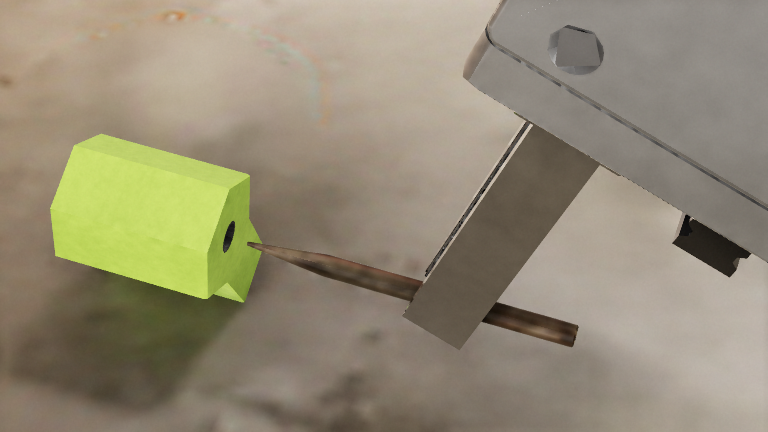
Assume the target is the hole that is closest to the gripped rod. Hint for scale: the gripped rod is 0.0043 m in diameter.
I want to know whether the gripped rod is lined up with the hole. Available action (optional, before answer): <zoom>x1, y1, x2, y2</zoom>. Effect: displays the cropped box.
<zoom>170, 100, 420, 350</zoom>
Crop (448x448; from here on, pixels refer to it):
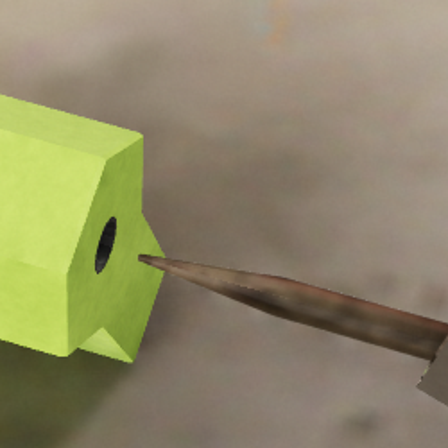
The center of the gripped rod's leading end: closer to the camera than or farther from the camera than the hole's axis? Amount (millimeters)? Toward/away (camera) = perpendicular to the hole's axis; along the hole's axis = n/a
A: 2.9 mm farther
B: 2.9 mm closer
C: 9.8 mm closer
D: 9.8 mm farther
B
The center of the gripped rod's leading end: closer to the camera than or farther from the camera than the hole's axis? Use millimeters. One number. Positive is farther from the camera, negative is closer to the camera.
-2.9
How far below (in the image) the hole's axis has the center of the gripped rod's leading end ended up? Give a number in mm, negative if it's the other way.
0.3
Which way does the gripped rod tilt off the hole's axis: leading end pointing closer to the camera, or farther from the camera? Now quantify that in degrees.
1° farther
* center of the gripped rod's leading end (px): [139, 257]
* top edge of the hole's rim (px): [113, 219]
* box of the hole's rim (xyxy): [96, 220, 115, 269]
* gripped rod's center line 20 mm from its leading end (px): [315, 306]
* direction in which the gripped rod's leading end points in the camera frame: [-0.95, -0.26, 0.17]
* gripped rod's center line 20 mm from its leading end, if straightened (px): [315, 307]
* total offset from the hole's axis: 2.9 mm
